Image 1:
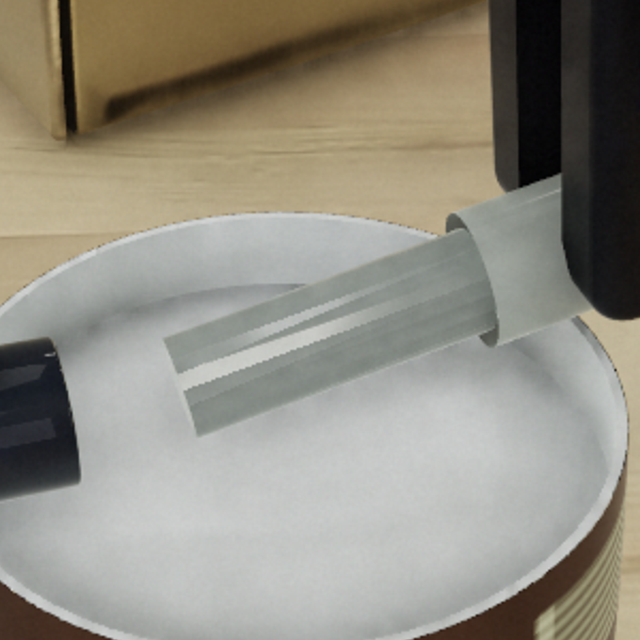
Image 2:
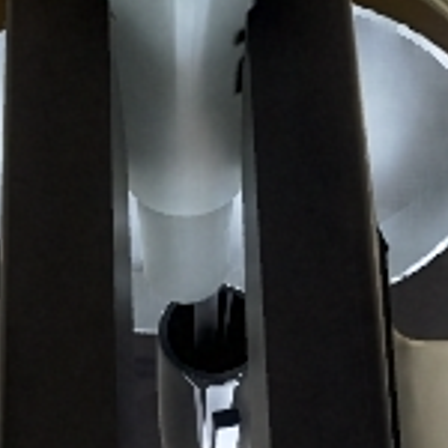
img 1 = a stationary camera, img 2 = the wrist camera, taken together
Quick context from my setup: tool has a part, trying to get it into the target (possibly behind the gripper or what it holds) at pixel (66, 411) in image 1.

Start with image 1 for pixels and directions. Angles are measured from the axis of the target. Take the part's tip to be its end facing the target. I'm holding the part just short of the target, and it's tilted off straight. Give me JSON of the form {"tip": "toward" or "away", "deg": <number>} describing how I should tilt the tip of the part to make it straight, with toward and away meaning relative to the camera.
{"tip": "toward", "deg": 6}
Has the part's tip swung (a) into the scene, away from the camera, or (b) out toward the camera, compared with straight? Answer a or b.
a
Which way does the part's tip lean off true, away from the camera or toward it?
Away
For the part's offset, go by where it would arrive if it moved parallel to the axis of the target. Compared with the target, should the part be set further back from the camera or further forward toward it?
Further forward
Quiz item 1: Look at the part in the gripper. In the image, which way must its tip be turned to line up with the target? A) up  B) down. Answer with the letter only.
A
